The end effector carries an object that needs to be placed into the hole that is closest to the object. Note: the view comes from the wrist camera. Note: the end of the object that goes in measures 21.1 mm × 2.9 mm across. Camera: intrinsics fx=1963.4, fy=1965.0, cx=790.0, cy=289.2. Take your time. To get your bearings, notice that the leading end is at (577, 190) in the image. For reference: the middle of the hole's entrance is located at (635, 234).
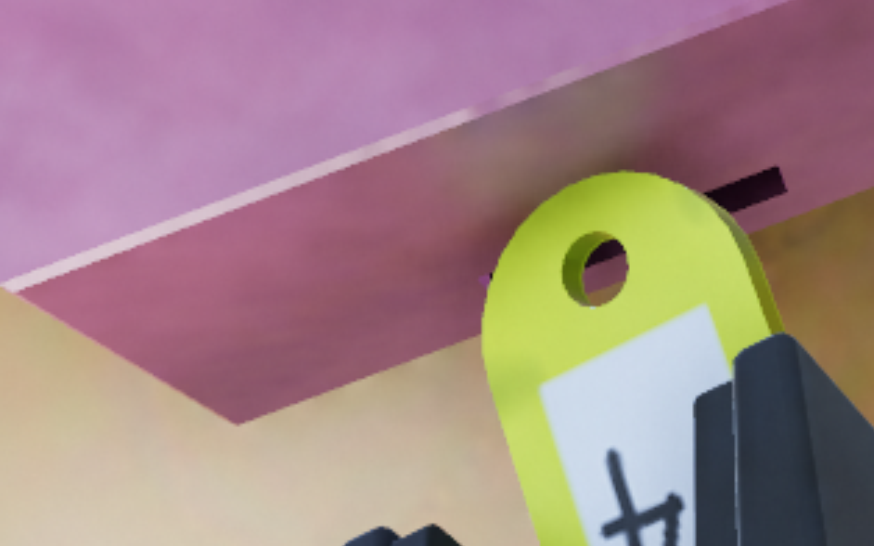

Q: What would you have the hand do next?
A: Turn the object 19 degrees clockwise, as seen from its rear end. Move the object 2.9 mm to the right and 11.8 mm further from the camera. Then push it straight in.
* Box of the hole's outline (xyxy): [476, 164, 787, 301]
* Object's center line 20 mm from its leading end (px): (666, 451)
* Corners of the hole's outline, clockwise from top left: (476, 278), (778, 164), (787, 192), (497, 301)
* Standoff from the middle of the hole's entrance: 0.1 mm
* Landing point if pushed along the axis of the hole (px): (577, 189)
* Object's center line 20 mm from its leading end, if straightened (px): (665, 449)
